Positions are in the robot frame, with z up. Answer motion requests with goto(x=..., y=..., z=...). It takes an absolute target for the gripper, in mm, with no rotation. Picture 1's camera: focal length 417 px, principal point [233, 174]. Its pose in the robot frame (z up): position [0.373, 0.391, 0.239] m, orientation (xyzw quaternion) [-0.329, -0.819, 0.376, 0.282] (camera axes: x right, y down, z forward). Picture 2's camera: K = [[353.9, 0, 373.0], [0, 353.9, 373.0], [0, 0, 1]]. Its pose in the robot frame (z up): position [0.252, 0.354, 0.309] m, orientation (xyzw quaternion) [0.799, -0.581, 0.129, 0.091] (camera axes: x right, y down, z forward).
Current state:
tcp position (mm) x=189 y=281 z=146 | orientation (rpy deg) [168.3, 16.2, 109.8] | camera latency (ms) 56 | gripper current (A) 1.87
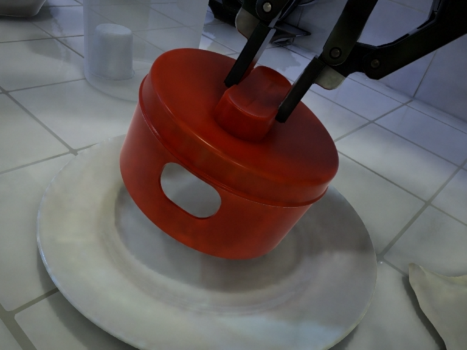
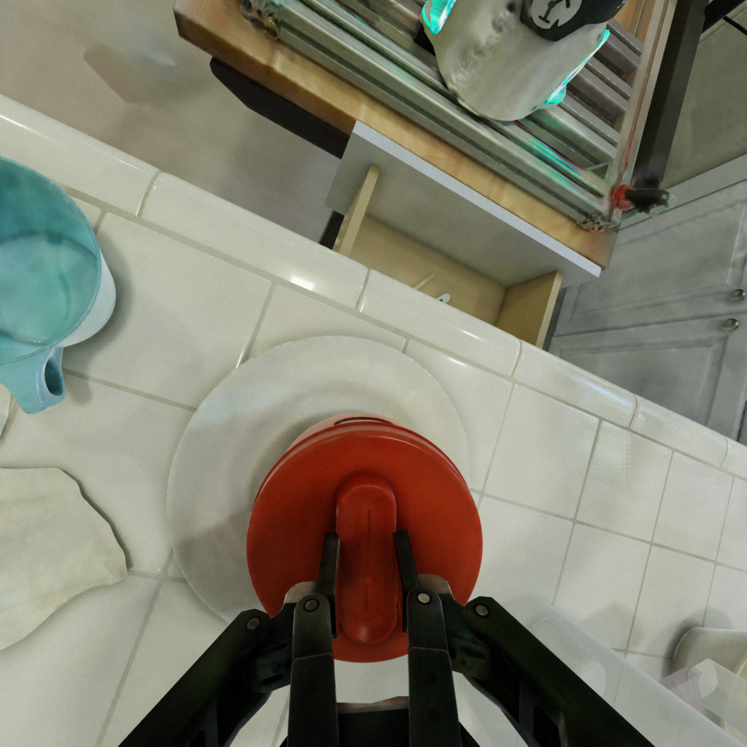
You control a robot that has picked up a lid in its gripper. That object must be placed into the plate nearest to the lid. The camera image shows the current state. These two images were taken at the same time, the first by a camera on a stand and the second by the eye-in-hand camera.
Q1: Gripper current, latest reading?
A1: 1.87 A
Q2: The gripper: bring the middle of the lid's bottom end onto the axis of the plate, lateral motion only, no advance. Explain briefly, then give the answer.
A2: Now at x=189 y=281 z=146
Move by x=3 y=11 z=0
x: 189 + 3 = 192
y: 281 + 11 = 292
z: 146 + 0 = 146
=> goto(x=192, y=292, z=146)
